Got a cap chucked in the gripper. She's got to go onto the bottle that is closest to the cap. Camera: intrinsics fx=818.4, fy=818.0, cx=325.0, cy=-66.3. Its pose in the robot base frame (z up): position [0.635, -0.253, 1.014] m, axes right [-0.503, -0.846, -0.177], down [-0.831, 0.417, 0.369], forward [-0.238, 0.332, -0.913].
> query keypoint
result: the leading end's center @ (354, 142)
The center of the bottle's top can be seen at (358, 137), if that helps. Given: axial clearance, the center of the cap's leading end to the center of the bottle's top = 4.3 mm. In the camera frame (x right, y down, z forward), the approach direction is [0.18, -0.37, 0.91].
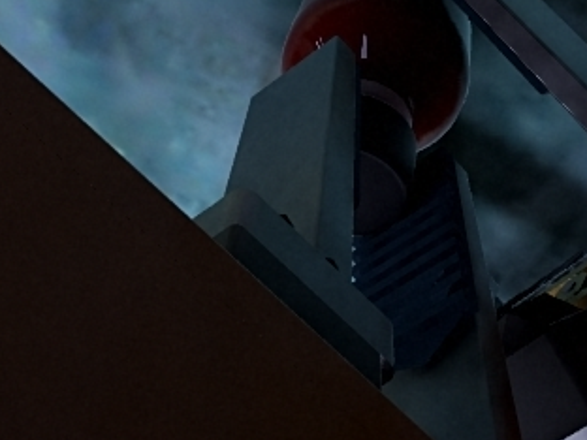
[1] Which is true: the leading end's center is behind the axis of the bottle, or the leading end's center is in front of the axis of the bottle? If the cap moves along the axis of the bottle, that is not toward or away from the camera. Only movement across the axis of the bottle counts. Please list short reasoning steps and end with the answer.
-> Leading end at (354, 142), bottle at (358, 137)
Gap along the axis ≈ 4.3 mm
Pushed straight on, it lands at (357, 129)
Its miss has a component of 7.2 px toward the viewer
Scale that way ≈ 3.9 px/mm
Offset = 7.2 / 3.9 = 1.8 mm
Final answer: in front
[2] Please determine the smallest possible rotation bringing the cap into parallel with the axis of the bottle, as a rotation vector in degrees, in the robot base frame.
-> [3, 6, 0]
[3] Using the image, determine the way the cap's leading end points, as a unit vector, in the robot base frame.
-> [0.10, -0.04, -0.99]
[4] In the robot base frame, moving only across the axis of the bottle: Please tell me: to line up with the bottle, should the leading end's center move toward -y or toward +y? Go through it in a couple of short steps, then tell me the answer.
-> Move to the right ≈ 0.7 mm, along [-0.66, -0.75, 0.00]
Move away from the viewer ≈ 1.9 mm, along [-0.75, 0.66, 0.00]
y: 0.7 × -0.75 + 1.9 × 0.66 = 0.7 mm
Final answer: +y
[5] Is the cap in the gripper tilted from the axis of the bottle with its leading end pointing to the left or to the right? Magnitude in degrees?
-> left, 2 deg
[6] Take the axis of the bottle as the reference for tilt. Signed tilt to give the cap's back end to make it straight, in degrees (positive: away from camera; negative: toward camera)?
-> -6°
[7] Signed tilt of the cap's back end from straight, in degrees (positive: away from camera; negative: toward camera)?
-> +6°
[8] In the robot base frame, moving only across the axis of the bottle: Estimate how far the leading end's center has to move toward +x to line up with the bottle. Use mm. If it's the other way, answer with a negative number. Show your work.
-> Move to the right ≈ 0.7 mm, along [-0.66, -0.75, 0.00]
Move away from the viewer ≈ 1.9 mm, along [-0.75, 0.66, 0.00]
x: 0.7 × -0.66 + 1.9 × -0.75 = -1.9 mm
Final answer: -1.9
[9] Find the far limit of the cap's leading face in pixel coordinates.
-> (343, 186)
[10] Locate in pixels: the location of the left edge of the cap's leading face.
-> (293, 127)
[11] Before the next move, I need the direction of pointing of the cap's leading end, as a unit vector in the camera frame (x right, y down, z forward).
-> [0.16, -0.46, 0.87]
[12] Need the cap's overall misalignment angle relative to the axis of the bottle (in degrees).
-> 6 deg
